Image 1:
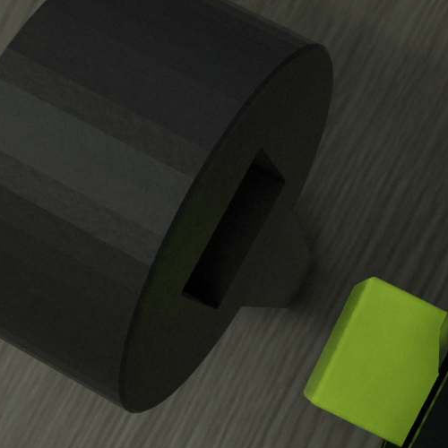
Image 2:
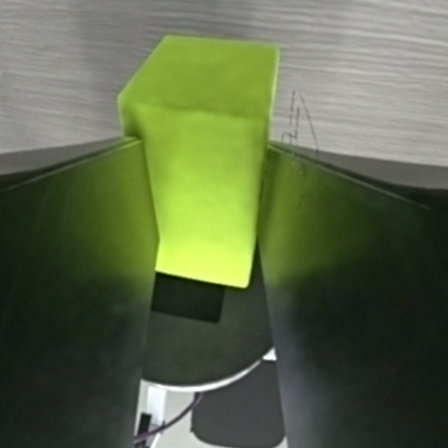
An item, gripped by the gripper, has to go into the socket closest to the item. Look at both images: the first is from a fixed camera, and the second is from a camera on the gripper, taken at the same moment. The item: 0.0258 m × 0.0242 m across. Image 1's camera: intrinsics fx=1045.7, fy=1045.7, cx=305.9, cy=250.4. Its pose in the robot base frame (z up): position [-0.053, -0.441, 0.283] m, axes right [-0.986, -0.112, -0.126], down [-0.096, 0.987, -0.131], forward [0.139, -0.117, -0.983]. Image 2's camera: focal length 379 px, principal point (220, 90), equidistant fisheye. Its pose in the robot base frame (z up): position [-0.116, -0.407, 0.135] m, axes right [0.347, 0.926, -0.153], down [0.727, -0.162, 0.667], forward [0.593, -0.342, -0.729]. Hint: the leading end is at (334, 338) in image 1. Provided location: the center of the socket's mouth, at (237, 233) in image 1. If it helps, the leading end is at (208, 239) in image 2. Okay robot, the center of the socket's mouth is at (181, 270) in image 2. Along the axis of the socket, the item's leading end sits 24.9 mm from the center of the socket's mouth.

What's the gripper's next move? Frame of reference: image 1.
Tilt the item's tail end 11° to the near side, pivoting on its leading end. Roll it 2° counterclockwise, as seen from its tail end. Shift the item 8.6 mm toward the top of the picture. Then push it straight in.

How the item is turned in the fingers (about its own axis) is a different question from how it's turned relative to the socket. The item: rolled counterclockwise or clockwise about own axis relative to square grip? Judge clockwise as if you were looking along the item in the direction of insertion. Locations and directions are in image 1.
clockwise
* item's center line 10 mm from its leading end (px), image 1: (383, 362)
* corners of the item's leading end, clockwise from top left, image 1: (355, 282), (371, 274), (309, 402), (301, 394)
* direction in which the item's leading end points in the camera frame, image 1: [-0.90, -0.44, -0.02]
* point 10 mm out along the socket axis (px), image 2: (179, 259)
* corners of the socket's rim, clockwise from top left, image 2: (149, 221), (233, 236), (219, 323), (125, 304)
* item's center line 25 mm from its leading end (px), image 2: (207, 171)
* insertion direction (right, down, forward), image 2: [-0.02, 0.73, 0.68]
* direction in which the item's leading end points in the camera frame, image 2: [-0.02, 0.85, 0.52]
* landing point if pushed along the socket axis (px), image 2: (208, 271)
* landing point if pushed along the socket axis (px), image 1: (216, 275)

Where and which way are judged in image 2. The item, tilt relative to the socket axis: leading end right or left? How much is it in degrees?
1° left

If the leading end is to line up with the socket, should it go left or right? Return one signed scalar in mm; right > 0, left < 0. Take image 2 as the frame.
-8.6

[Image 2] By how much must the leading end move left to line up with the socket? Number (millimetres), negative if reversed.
8.6
